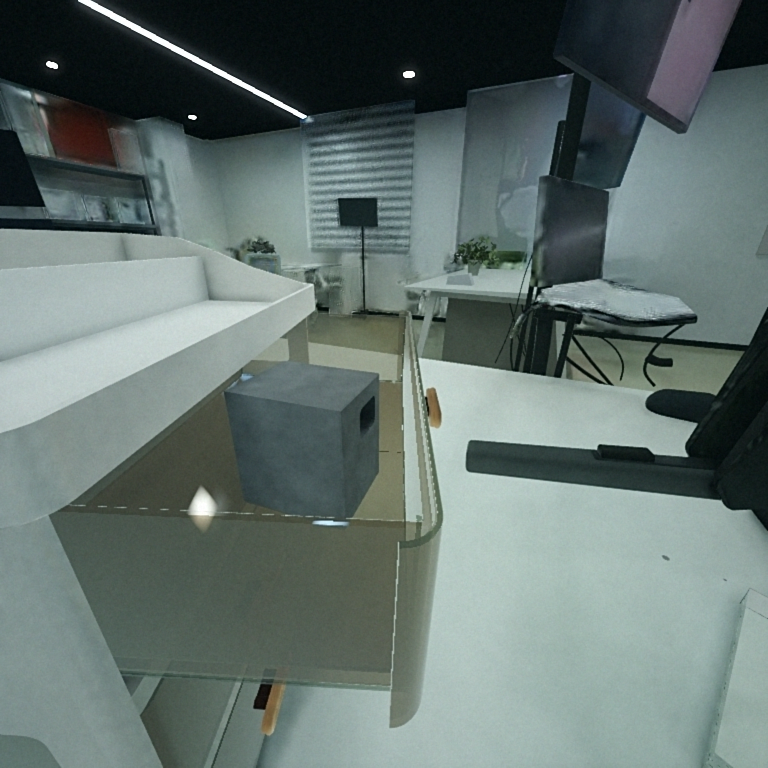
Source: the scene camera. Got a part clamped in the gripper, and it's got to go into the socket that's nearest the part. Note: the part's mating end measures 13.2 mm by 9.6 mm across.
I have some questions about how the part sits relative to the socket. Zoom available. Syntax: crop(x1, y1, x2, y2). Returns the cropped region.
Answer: crop(300, 250, 670, 620)
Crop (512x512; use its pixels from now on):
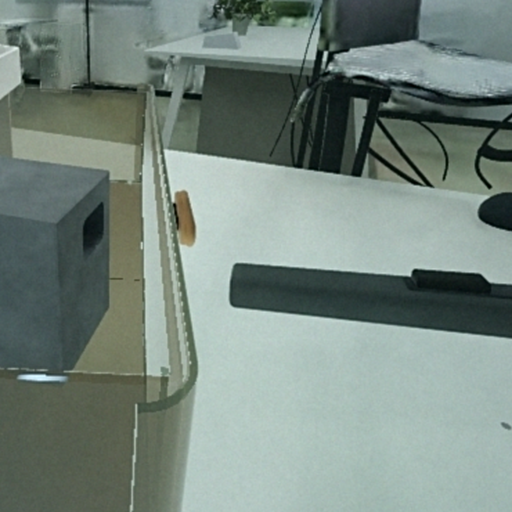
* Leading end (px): (229, 284)
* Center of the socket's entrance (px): (93, 230)
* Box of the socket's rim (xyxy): [82, 199, 103, 264]
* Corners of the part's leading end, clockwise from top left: (231, 260), (230, 288), (228, 309), (228, 279)
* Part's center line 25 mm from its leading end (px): (324, 293)
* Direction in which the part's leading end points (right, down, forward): [-0.96, -0.04, 0.28]
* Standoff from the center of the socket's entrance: 42 mm
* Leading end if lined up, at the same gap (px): (233, 254)
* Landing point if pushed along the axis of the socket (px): (93, 257)
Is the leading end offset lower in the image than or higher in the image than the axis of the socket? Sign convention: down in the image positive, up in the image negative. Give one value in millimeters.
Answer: 8
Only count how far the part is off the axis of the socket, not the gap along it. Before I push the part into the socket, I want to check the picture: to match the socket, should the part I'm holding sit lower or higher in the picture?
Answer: higher
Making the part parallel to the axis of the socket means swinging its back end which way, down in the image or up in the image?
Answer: Down
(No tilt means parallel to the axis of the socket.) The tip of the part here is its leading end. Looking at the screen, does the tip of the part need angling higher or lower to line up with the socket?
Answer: Higher
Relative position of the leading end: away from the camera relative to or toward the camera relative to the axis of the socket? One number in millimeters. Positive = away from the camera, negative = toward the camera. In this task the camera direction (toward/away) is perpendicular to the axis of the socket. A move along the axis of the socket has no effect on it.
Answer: 5
